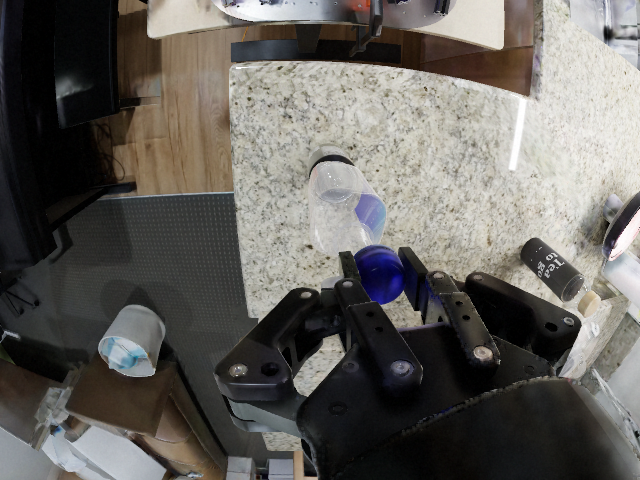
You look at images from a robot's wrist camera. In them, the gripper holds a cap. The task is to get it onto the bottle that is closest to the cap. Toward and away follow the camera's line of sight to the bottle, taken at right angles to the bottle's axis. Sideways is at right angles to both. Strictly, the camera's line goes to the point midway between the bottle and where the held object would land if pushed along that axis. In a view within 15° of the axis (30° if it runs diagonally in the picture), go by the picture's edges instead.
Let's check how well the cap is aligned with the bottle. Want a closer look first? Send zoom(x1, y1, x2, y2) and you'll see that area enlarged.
zoom(290, 160, 440, 310)
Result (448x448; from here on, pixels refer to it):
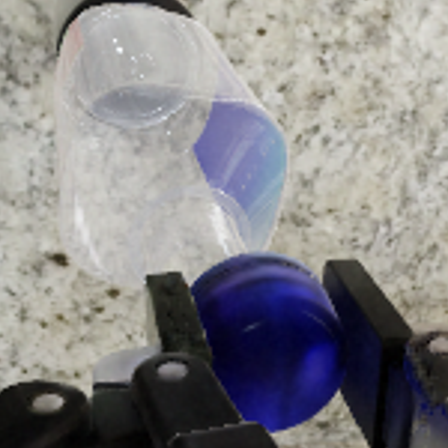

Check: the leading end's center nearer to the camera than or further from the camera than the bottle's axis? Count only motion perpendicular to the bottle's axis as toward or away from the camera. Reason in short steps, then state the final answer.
Leading end at (252, 319), bottle at (203, 283)
Gap along the axis ≈ 36.0 mm
Pushed straight on, it lands at (219, 235)
Its miss has a component of 39.1 px nearer to the camera
Scale that way ≈ 3.66 px/mm
Offset = 39.1 / 3.66 = 10.7 mm
=> nearer

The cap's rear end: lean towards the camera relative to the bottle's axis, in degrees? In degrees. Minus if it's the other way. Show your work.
Leading end at (252, 319)
20 mm back along its center line: (275, 379)
If it were straight, that would be at (276, 379)
The difference has a component of 0.7 px nearer to the camera
At about 4.32 px/mm, that's 0.7 / 4.32 = 0.2 mm
Its rear end leans asin(0.2 / 20) = 1° that way, so its leading end points further from the camera
=> +1

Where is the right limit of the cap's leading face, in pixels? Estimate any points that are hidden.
(325, 292)

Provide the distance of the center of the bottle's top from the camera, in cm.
21.1 cm

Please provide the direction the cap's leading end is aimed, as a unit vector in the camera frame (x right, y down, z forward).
[-0.05, -0.46, 0.89]

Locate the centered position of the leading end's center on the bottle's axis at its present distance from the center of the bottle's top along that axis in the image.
(231, 372)
